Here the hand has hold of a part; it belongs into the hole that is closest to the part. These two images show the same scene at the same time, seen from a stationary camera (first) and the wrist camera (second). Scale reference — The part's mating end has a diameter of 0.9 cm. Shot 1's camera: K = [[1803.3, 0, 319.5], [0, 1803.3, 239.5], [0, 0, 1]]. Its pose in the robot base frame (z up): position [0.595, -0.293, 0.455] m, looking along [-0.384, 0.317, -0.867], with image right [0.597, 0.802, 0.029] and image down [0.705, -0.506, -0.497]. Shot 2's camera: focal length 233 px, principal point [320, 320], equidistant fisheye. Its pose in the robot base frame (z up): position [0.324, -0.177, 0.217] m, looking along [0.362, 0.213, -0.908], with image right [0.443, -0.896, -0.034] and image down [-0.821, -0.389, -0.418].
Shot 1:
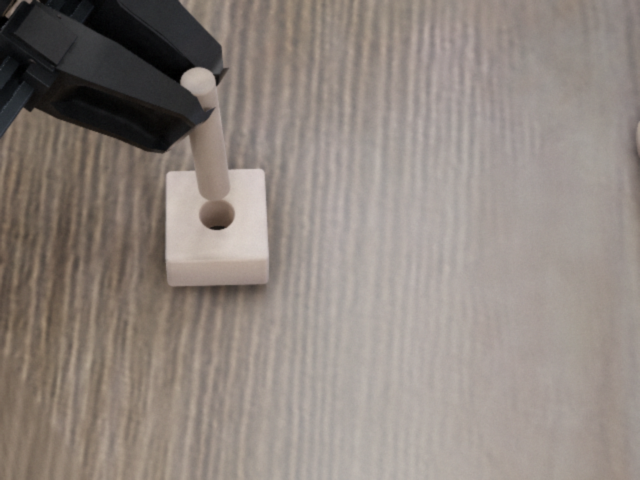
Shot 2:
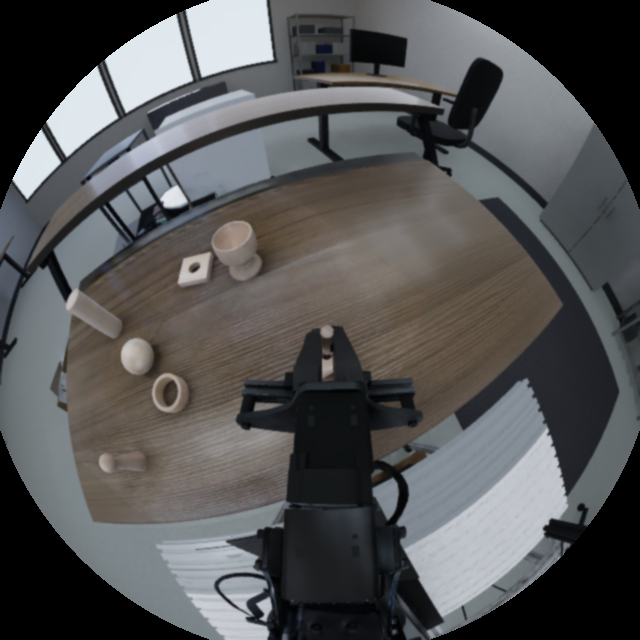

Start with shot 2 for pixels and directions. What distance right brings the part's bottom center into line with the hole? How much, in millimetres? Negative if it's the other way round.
-0.4
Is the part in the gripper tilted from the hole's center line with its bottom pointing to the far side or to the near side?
Far side
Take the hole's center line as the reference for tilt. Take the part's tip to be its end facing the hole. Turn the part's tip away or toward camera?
toward
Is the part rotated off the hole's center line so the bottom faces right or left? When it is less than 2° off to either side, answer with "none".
none
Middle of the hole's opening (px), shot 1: [216, 213]
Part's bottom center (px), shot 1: [214, 187]
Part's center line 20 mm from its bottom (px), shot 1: [209, 146]
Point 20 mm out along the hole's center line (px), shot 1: [215, 176]
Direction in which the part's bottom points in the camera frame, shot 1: [0.02, 0.52, 0.85]
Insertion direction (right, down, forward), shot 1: [-0.03, 0.50, 0.87]
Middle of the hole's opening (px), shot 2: [326, 354]
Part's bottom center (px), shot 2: [327, 349]
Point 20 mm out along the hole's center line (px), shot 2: [326, 347]
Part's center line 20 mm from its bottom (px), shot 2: [327, 343]
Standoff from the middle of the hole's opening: 14.6 mm
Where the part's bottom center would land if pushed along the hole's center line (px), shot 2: [327, 354]
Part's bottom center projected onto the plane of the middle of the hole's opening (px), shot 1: [215, 214]
